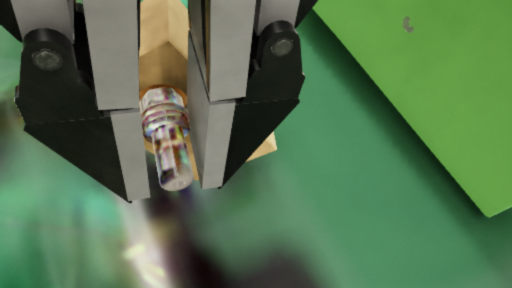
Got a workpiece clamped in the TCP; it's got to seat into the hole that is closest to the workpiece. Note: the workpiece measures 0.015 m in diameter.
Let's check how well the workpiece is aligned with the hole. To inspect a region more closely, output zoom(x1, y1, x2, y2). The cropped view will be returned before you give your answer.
zoom(80, 20, 270, 210)
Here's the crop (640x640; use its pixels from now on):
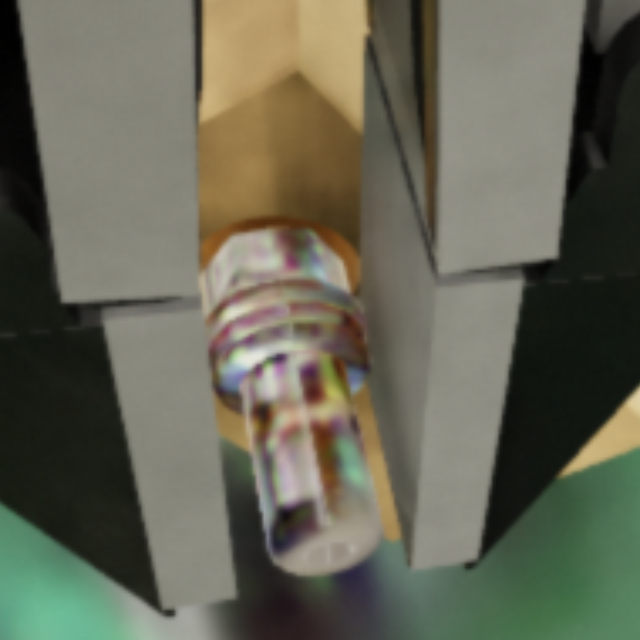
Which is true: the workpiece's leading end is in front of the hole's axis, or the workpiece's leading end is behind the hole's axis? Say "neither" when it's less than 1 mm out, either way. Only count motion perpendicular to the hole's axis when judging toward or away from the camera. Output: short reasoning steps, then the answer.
Leading end at (270, 264), hole at (278, 271)
Gap along the axis ≈ 3.5 mm
Pushed straight in, it lands at (270, 237)
Its miss has a component of 34.3 px toward the viewer
Scale that way ≈ 6.69 px/mm
Offset = 34.3 / 6.69 = 5.1 mm
=> in front
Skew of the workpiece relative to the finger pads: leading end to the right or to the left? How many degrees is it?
1° left
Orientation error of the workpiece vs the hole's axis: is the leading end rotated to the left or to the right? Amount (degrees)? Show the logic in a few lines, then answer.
Leading end at (270, 264)
30 mm back along its center line: (327, 543)
If it were straight, that would be at (270, 541)
The difference has a component of 57.5 px to the right
At about 12.24 px/mm, that's 57.5 / 12.24 = 4.7 mm
Its tail end leans asin(4.7 / 30) = 9° that way, so its leading end points to the left
=> 9° left
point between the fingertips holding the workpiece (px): (302, 451)
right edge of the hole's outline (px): (361, 273)
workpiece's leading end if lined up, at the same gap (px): (278, 298)
